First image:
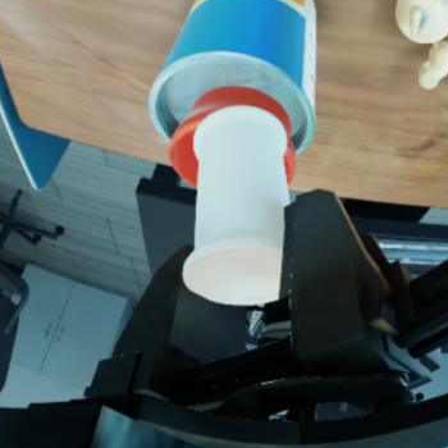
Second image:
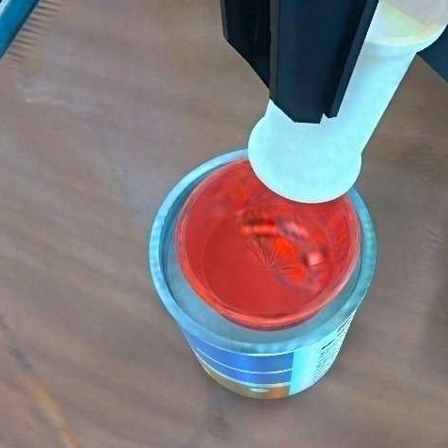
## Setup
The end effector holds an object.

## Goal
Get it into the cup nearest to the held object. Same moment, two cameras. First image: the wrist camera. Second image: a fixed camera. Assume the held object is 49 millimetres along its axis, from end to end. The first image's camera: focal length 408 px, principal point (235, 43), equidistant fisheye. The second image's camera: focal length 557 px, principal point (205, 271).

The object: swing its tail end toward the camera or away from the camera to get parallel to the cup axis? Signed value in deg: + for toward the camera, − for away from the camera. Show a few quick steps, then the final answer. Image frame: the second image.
Leading end at (303, 156)
10 mm back along its center line: (314, 130)
If it were straight, that would be at (305, 133)
The difference has a component of 3.1 px away from the camera
At about 3.46 px/mm, that's 3.1 / 3.46 = 0.9 mm
Its tail end leans asin(0.9 / 10) = 5° that way, so its leading end points toward the camera
So: +5

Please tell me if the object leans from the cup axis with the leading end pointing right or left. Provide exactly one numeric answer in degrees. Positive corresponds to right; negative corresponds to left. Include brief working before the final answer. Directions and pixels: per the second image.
Leading end at (303, 156)
10 mm back along its center line: (314, 130)
If it were straight, that would be at (305, 133)
The difference has a component of 9.0 px right
At about 4.19 px/mm, that's 9.0 / 4.19 = 2.1 mm
Its tail end leans asin(2.1 / 10) = 12° that way, so its leading end points left
So: -12

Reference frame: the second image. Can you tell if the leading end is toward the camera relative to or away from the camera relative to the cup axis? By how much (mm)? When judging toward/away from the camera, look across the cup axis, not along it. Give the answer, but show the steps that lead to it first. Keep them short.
The second image: leading end at (303, 156), cup at (266, 232)
The first image: leading end at (240, 141), cup at (230, 166)
Let g be the gap along the axis, d the offset away from the second image's camera, and s the offset to the right in the second image
s ≈ 9.0 mm
In the second image it looks 19.1 mm out along the axis: 0.44 g + 0.9 d - 0.06 s = 19.1
In the first image it looks -8.4 mm out along the axis: 0.81 g - 0.55 d - 0.22 s = -8.4
Solving: g = 5.2 mm, d = 19.3 mm
So: away, 19.3 mm
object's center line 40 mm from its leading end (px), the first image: (245, 248)
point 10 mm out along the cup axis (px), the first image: (225, 189)
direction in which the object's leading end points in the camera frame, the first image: [-0.02, -0.47, 0.88]
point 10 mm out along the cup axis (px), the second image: (265, 214)
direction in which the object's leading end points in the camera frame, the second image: [-0.10, 0.44, 0.89]
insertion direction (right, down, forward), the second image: [0.12, 0.37, 0.92]
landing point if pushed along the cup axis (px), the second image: (302, 167)
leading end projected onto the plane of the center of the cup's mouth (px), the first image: (242, 129)

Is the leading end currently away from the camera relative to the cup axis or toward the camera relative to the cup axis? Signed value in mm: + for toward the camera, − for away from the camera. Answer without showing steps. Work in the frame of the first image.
+21.4
